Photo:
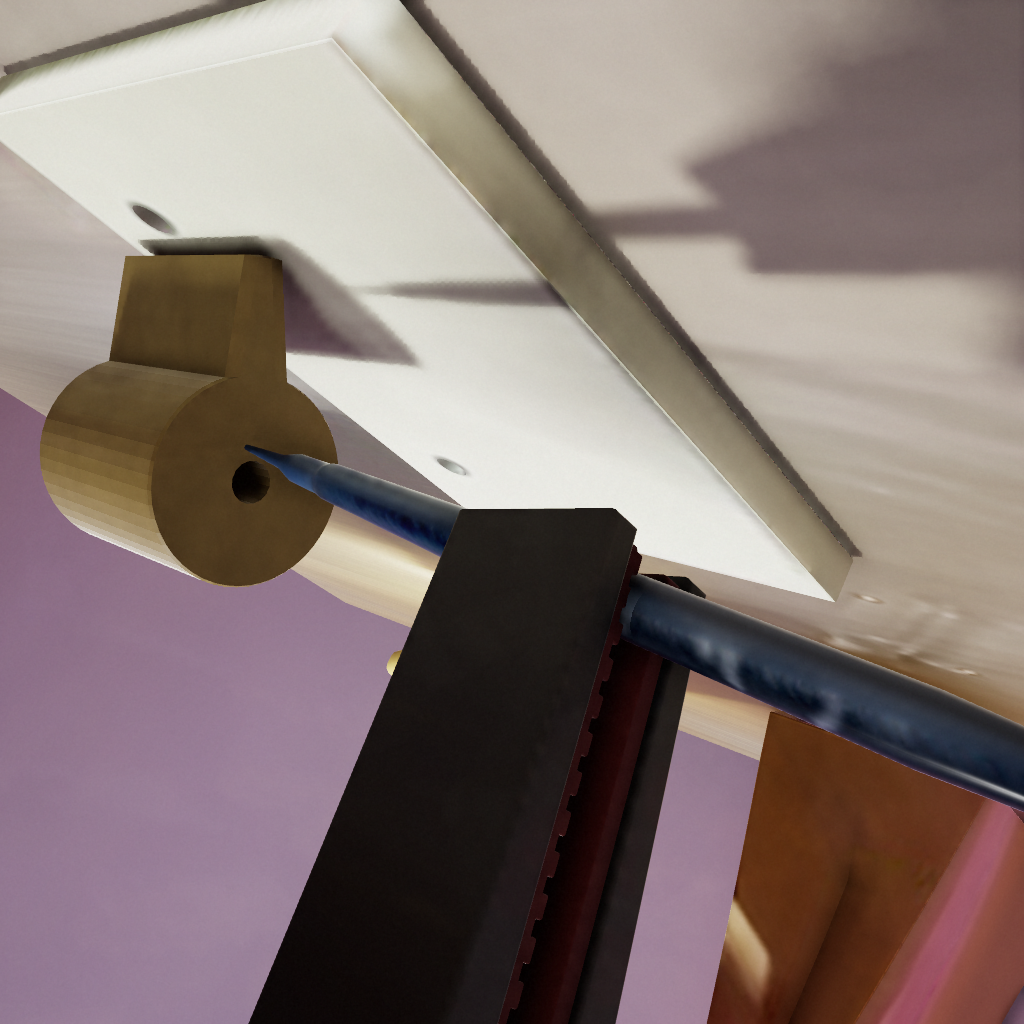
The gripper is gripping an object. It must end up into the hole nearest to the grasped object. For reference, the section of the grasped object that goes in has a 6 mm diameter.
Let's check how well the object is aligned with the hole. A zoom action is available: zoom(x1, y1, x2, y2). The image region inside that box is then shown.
zoom(140, 360, 340, 560)
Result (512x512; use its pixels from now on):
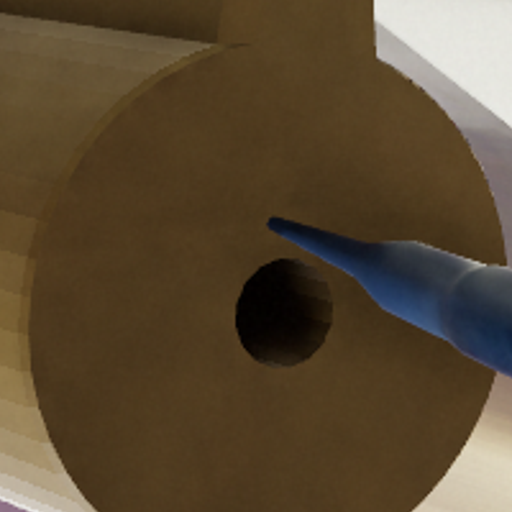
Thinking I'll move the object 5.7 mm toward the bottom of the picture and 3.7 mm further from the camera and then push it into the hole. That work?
No. Swing the object's tail end 5.1° toward the top of the picture, pivoting on its leading end. Then make that move, and slide it straight in.
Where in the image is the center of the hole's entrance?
[284, 313]
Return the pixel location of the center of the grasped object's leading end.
[273, 223]
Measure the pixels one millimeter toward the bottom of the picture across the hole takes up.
14.7
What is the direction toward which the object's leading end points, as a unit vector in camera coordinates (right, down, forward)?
[-0.66, -0.24, 0.71]
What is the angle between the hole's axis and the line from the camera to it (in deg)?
32.4°
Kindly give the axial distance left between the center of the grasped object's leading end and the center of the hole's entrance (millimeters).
1.9 mm
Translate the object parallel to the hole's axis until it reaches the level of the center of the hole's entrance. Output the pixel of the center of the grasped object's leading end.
[259, 220]
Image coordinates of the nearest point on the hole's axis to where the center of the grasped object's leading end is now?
[299, 317]
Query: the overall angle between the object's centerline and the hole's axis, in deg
5.4°
